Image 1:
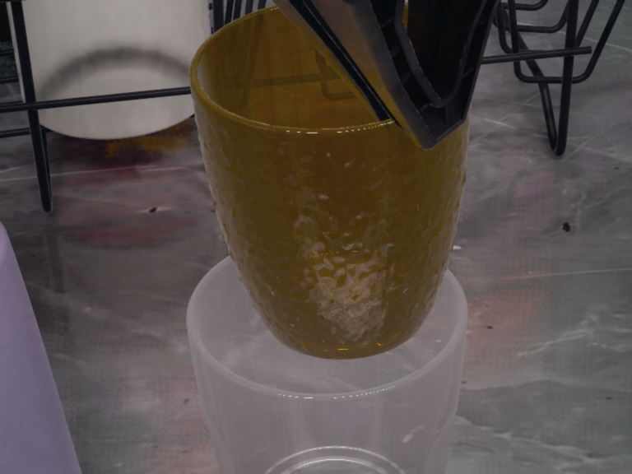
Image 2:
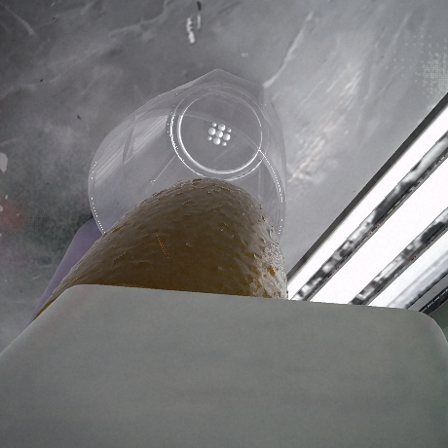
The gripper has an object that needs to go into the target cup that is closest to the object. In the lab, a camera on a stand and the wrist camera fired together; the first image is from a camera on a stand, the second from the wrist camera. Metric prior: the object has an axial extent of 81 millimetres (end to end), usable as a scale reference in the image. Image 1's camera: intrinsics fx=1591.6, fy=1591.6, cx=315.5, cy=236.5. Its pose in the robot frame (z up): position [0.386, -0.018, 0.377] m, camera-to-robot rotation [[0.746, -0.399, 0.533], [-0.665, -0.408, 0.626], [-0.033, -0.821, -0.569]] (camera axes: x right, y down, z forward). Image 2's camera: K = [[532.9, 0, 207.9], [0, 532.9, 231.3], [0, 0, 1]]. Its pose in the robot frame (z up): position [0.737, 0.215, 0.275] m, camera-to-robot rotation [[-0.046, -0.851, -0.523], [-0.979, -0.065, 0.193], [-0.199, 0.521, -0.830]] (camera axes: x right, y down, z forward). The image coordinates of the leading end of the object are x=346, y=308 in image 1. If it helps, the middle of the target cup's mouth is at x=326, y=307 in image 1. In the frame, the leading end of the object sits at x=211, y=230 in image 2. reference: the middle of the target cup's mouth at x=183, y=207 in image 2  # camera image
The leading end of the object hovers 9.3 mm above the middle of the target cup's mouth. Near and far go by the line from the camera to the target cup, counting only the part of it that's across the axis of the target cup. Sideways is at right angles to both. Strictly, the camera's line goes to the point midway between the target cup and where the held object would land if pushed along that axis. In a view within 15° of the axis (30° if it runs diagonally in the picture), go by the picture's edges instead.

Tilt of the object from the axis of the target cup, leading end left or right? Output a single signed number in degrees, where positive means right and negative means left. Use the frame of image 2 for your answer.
0

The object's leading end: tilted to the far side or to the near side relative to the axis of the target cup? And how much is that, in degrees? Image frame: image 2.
Near side, 2°

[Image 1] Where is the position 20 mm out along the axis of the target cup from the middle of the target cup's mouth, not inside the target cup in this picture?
x=324, y=252

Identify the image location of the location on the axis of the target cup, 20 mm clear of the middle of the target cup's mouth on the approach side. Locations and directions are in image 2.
x=170, y=232

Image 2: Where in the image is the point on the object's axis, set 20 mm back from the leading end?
x=200, y=259

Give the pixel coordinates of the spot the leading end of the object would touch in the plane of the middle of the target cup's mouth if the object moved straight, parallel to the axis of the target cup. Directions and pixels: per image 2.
x=216, y=218

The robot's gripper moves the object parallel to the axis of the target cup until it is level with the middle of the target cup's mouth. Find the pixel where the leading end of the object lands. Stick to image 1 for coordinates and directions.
x=346, y=333

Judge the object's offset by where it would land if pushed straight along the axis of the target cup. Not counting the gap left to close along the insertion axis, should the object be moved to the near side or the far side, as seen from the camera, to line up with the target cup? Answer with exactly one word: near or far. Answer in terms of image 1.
far

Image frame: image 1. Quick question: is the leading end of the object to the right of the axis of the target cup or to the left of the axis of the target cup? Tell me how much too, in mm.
Right, 5.6 mm

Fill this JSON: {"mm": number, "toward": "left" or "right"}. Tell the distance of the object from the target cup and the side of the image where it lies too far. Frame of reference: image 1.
{"mm": 5.6, "toward": "right"}
